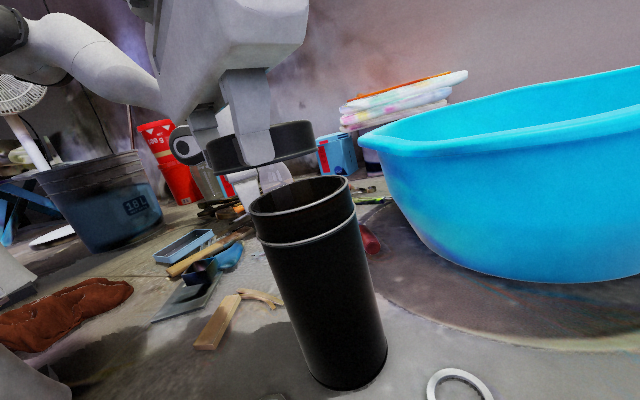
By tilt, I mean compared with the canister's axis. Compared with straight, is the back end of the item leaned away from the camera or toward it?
Away from the camera
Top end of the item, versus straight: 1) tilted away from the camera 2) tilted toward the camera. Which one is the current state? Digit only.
1
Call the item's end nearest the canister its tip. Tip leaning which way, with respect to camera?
Toward the camera.
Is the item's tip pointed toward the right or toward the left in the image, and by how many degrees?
Toward the left, 3°
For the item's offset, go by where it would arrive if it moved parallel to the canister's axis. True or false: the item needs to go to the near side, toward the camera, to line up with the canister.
True
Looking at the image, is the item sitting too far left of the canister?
Yes
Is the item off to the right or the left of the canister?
It's off to the left.
